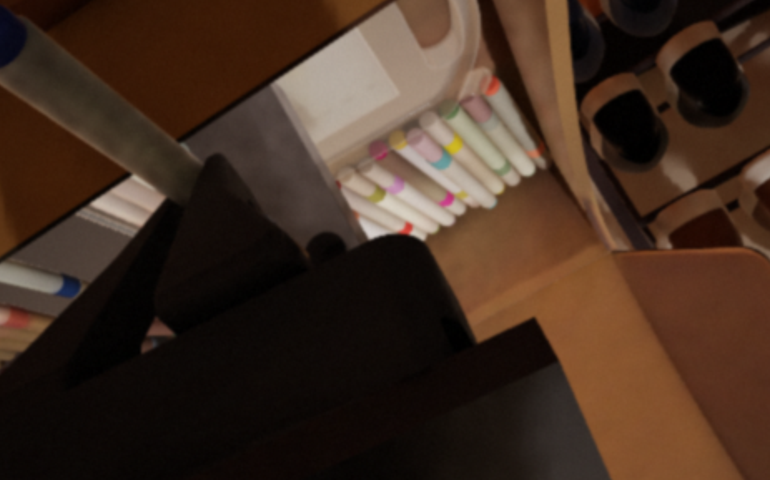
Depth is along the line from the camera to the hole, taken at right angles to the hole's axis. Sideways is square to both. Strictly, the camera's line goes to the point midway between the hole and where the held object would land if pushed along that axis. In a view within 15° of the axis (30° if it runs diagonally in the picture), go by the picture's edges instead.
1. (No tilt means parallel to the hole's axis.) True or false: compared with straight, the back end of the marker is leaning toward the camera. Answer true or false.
true
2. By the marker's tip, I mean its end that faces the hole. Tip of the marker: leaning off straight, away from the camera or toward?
Away
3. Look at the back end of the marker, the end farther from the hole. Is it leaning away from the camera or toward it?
Toward it
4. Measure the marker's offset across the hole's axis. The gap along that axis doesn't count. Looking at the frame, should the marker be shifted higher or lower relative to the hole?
Higher
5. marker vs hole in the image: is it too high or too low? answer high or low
low
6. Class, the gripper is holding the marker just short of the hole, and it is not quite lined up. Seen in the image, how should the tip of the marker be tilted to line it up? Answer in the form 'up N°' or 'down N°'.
up 4°
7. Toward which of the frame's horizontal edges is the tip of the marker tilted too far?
Toward the bottom edge
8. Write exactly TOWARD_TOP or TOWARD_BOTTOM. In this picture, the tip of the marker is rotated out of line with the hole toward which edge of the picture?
TOWARD_BOTTOM
